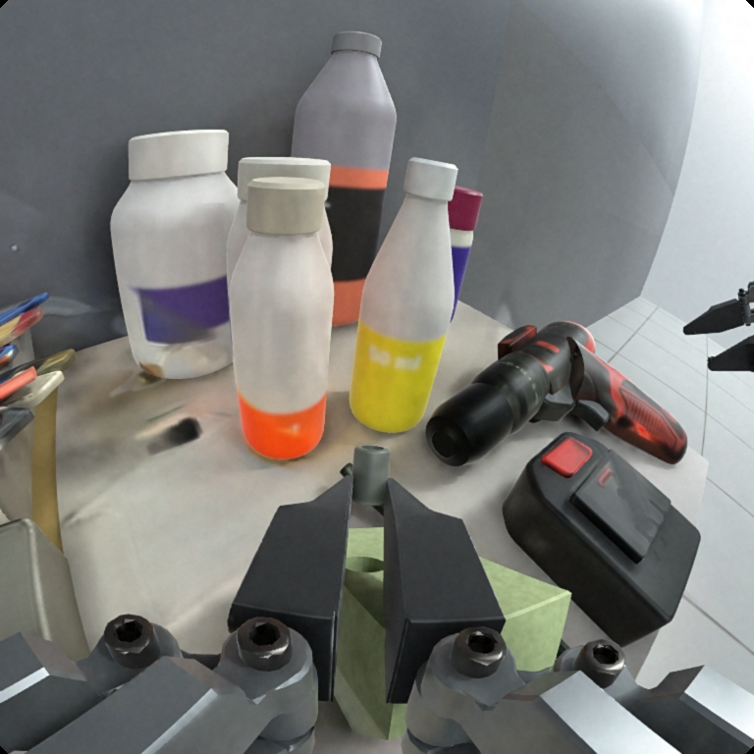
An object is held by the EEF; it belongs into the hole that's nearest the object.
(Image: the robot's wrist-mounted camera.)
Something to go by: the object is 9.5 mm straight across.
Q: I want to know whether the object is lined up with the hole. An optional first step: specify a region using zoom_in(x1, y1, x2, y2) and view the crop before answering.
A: zoom_in(270, 410, 470, 610)
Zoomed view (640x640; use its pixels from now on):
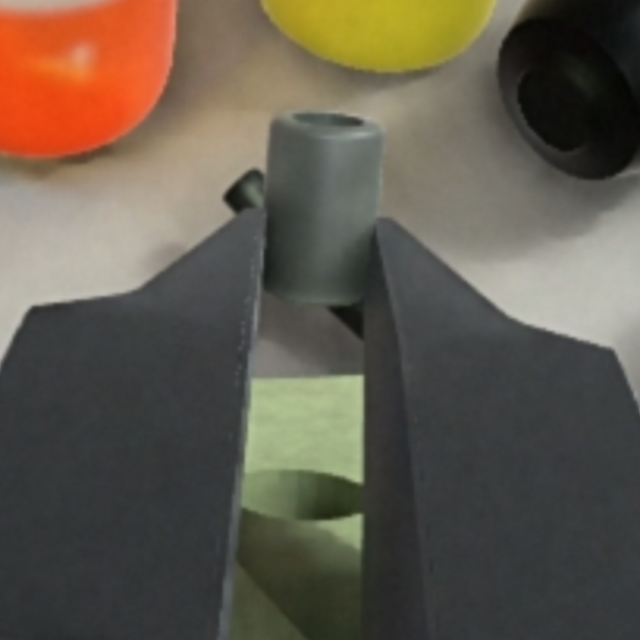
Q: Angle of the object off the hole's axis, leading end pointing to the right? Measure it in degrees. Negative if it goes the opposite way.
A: -0.8
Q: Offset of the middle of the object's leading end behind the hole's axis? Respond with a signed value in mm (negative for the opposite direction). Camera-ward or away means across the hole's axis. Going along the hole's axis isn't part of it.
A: 5.0
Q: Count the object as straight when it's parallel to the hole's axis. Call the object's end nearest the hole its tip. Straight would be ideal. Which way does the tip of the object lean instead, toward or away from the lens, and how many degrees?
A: Away from the lens, 8.6°
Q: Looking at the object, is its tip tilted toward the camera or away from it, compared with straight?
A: away
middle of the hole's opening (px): (299, 493)
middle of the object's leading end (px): (313, 289)
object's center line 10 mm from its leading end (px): (323, 175)
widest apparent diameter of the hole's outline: 150 px
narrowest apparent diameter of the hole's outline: 51 px
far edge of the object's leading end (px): (314, 272)
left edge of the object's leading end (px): (256, 284)
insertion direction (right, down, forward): [-0.08, 0.98, -0.16]
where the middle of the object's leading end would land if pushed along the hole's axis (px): (299, 473)
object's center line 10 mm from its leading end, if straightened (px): (322, 172)
